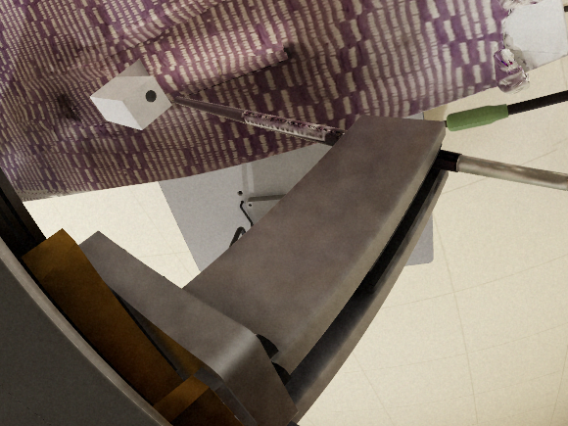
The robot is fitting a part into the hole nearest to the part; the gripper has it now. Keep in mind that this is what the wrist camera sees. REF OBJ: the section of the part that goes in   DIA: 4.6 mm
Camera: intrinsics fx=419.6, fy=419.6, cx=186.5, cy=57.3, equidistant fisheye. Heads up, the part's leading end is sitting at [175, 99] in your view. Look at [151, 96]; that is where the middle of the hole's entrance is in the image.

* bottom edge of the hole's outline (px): [150, 101]
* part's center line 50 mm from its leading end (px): [242, 115]
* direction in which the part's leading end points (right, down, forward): [-0.53, -0.04, 0.85]
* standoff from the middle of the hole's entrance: 11 mm
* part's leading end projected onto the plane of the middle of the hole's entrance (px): [166, 98]
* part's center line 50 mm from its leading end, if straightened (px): [236, 104]
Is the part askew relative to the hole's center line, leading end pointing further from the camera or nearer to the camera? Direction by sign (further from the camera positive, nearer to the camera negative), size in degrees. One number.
-4
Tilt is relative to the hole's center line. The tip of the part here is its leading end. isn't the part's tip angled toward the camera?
yes
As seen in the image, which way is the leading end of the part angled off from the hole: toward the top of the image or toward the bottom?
top
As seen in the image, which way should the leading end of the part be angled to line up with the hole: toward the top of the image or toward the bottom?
bottom
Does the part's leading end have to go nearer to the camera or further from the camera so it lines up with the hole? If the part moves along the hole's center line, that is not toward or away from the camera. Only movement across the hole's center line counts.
nearer
